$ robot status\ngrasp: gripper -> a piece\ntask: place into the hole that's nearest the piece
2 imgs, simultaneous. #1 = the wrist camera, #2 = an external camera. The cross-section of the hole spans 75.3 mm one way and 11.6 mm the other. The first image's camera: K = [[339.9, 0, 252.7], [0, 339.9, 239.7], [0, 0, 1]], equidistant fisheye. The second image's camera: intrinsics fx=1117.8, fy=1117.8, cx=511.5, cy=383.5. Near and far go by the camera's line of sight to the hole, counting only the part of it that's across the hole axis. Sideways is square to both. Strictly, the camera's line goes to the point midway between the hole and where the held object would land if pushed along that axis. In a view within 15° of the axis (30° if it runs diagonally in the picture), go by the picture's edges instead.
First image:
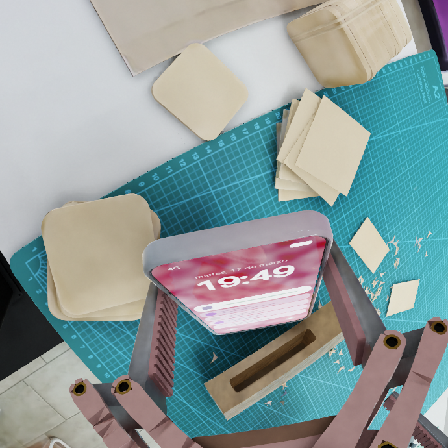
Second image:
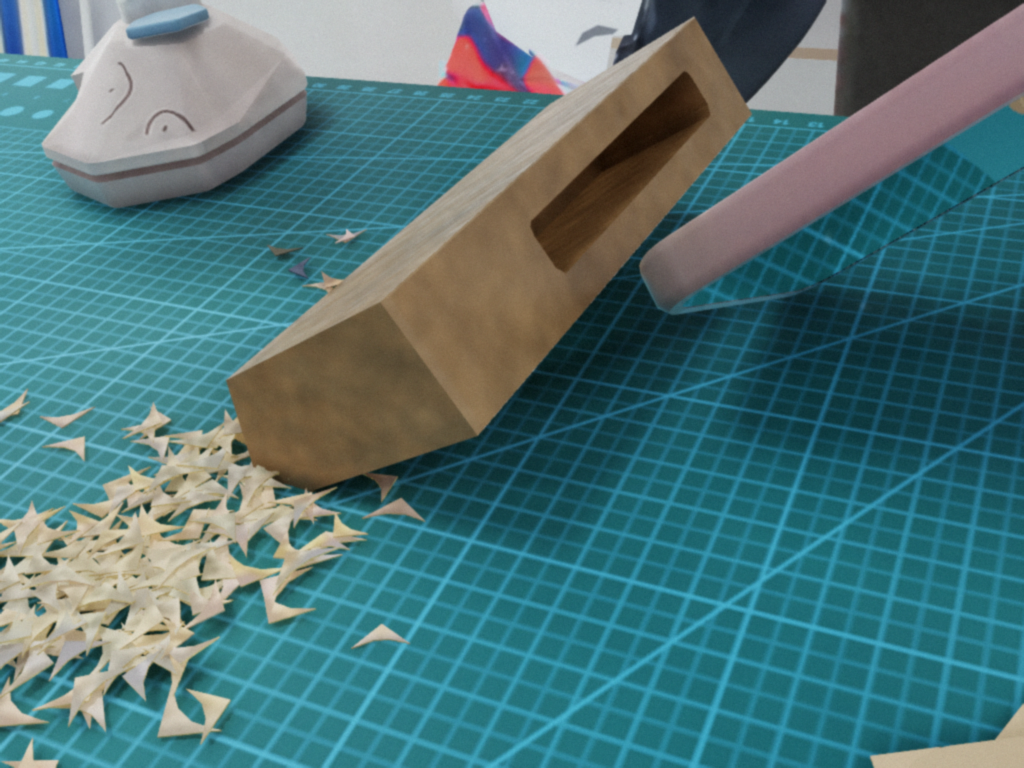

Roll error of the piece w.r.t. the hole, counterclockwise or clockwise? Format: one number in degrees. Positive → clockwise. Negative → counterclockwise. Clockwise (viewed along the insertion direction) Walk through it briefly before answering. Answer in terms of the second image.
Across its leading end, its midline runs from [706, 262] to [730, 308]
Matched to the hole, that would run from [702, 265] to [733, 305]
So it's rolled about 25° clockwise
Answer: +25

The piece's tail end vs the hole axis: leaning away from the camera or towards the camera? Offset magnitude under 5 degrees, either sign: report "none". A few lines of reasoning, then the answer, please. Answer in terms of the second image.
If it were straight, the piece would be seen about 57° from end-on
It's seen about 67° from end-on
Its tail end leans 67 - 57 = 10° away from the camera, so its leading end points towards the camera
Answer: away

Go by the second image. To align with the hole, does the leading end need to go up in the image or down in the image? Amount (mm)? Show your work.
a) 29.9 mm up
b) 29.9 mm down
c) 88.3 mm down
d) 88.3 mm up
Leading end at [718, 285], hole at [630, 162]
Gap along the axis ≈ 7.5 mm
Pushed straight in, it lands at [689, 296]
Its miss has a component of 146.6 px down in the image
Scale that way ≈ 4.9 px/mm
Offset = 146.6 / 4.9 = 29.9 mm
Answer: a

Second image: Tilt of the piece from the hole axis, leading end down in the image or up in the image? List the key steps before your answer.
Leading end at [718, 285]
50 mm back along its center line: [947, 147]
If it were straight, that would be at [954, 194]
The difference has a component of 43.1 px up in the image
At about 5.79 px/mm, that's 43.1 / 5.79 = 7.4 mm
Its tail end leans asin(7.4 / 50) = 9° that way, so its leading end points down in the image
Answer: down
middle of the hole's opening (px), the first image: [274, 359]
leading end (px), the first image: [261, 321]
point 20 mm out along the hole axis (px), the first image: [276, 351]
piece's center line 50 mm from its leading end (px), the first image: [255, 306]
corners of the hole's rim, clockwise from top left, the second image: [527, 225], [686, 68], [712, 112], [562, 277]
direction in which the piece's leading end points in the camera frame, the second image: [-0.70, 0.43, 0.57]
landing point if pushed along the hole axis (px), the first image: [260, 325]

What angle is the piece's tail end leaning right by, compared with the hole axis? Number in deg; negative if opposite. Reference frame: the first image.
-4

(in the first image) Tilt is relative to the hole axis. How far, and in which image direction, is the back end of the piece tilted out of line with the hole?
4° to the left
